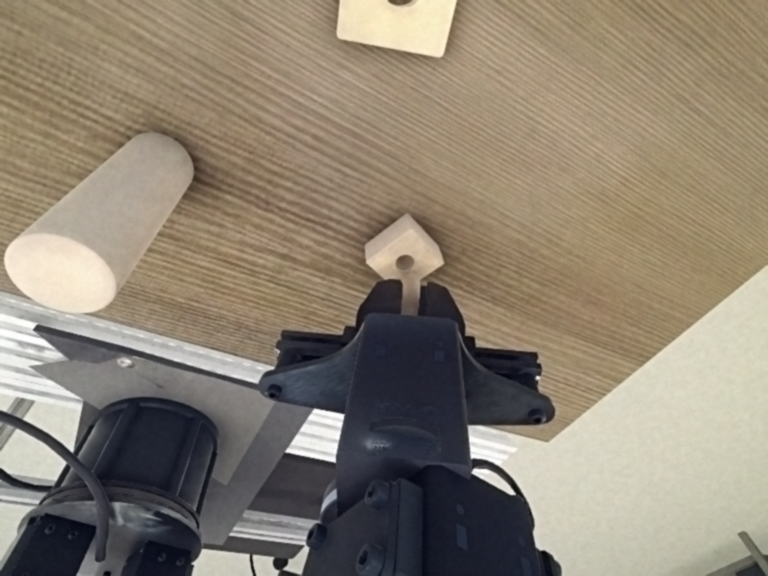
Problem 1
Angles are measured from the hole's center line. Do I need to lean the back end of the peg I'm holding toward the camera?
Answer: No.
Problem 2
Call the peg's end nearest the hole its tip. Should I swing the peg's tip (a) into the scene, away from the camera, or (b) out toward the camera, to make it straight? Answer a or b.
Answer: b
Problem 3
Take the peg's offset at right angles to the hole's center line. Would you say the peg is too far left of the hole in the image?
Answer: No
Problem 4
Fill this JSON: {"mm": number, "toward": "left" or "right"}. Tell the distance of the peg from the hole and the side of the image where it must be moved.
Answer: {"mm": 1.8, "toward": "left"}
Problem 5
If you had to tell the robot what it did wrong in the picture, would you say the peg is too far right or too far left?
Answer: I'd say it's too far right.
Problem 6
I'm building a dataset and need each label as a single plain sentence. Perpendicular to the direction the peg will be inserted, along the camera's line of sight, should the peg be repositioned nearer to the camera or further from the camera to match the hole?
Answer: It should be repositioned nearer to the camera.
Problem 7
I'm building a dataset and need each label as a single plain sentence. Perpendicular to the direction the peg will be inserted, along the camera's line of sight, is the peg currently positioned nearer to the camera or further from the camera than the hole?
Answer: It is positioned further from the camera.
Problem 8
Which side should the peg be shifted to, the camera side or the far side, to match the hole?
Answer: The camera side, 8.3 mm.
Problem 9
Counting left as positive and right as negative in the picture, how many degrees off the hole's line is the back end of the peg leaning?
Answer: 8°
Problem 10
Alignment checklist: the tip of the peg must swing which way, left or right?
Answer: left
